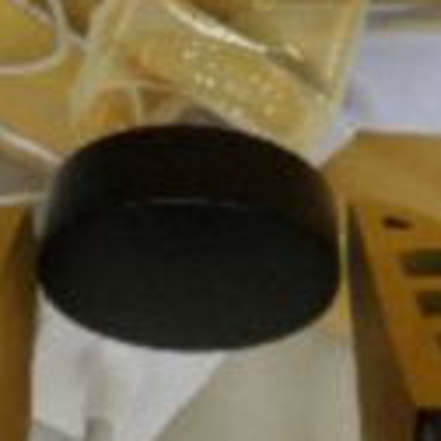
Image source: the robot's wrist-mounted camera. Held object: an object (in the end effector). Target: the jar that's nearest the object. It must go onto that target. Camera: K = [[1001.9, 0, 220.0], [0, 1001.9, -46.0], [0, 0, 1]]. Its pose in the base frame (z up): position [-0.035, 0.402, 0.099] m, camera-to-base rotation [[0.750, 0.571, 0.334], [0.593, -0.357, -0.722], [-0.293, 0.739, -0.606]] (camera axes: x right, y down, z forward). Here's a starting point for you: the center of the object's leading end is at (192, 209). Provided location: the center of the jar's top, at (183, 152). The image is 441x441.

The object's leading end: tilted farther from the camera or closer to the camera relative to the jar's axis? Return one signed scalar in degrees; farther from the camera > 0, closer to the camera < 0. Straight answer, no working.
9
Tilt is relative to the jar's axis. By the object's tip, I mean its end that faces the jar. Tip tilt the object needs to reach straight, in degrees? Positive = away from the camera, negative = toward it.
-9°
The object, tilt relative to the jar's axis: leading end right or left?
Left
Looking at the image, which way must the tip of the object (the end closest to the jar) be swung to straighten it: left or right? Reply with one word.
right
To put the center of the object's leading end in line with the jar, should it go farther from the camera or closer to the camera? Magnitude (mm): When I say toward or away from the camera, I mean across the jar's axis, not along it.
4.8 mm farther
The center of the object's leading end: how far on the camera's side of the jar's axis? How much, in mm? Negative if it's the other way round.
4.8
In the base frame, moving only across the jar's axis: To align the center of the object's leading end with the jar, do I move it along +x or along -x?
-x
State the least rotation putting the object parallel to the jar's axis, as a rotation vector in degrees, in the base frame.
[15, -9, 0]
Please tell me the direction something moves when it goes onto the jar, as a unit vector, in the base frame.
[0.00, 0.00, -1.00]
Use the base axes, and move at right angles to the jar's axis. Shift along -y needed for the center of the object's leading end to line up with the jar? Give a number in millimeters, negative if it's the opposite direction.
6.5
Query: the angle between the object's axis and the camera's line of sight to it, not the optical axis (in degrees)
59
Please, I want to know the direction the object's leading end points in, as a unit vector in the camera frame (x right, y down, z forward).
[0.02, -0.70, 0.72]
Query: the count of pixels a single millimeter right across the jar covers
5.6
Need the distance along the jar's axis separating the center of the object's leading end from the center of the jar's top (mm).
11.6
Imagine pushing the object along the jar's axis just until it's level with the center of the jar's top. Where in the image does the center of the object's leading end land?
(212, 150)
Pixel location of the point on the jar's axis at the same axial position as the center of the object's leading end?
(162, 210)
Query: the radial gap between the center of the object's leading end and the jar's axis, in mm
6.7
